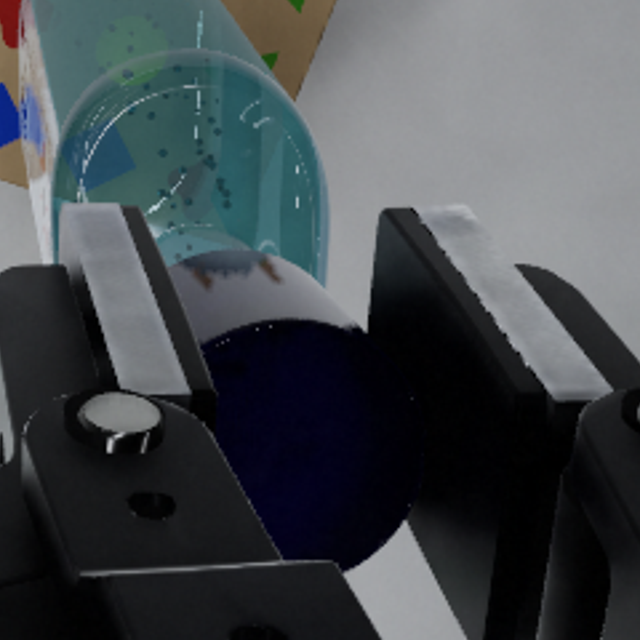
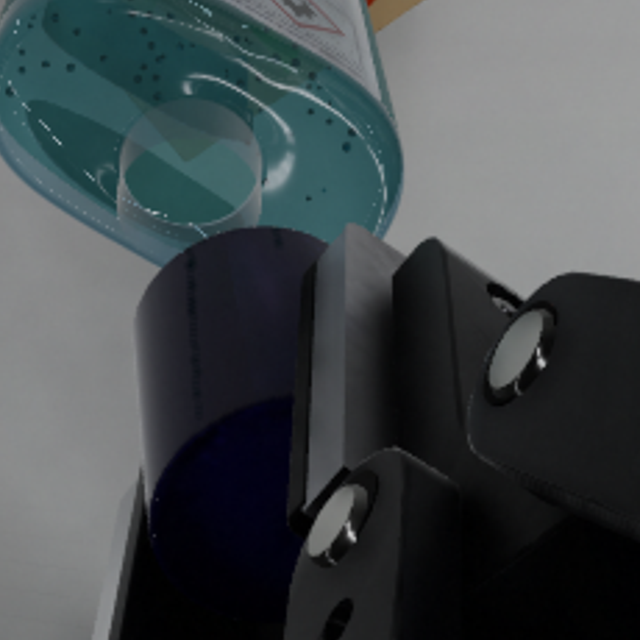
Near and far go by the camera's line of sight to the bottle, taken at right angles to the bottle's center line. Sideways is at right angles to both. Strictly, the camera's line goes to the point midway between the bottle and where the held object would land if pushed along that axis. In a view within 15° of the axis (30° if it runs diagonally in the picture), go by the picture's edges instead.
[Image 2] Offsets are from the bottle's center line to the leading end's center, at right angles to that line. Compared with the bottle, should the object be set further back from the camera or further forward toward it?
Further forward
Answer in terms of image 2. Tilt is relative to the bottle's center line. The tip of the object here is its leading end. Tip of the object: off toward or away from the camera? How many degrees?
Toward, 5°
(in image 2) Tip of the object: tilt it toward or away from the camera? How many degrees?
Away, 5°
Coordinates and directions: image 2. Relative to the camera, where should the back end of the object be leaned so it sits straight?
Toward the camera
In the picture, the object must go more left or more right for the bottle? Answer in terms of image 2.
More left
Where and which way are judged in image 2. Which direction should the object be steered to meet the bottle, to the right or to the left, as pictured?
It should be steered to the left.
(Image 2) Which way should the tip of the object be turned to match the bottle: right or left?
Right
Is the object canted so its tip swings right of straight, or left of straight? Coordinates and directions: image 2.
Left
